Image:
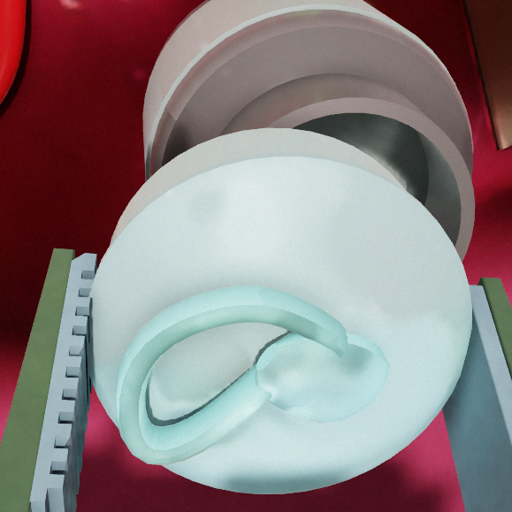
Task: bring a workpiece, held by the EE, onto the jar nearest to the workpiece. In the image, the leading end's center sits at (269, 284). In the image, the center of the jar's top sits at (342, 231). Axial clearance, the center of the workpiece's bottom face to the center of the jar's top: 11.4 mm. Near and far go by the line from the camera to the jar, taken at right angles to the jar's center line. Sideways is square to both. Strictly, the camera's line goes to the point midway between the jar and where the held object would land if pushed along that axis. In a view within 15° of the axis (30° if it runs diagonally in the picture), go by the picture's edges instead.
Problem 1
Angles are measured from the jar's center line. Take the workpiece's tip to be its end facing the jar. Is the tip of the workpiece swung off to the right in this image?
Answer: Yes.
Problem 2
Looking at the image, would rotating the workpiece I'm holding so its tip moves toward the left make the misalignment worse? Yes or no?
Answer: No
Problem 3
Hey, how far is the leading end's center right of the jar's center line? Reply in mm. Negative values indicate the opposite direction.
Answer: -17.9
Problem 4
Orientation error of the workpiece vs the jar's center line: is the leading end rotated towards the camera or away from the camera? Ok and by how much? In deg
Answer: Away, 3.1 degrees
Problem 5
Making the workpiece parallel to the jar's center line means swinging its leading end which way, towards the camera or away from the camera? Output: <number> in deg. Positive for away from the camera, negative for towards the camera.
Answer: -3.1
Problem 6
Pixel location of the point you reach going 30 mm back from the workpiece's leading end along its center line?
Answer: (284, 367)
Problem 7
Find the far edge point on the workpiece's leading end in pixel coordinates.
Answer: (325, 406)
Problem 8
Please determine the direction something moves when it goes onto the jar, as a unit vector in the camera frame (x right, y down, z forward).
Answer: [-0.12, -0.45, 0.89]
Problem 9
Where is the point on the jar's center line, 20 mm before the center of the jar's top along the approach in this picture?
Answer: (367, 276)
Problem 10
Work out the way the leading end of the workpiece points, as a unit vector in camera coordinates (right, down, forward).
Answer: [-0.05, -0.42, 0.90]
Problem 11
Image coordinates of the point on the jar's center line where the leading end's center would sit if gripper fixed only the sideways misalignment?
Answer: (356, 255)
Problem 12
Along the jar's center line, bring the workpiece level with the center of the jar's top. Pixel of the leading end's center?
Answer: (260, 258)
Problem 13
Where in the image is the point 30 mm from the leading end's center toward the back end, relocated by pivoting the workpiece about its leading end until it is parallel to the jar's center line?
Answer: (296, 371)
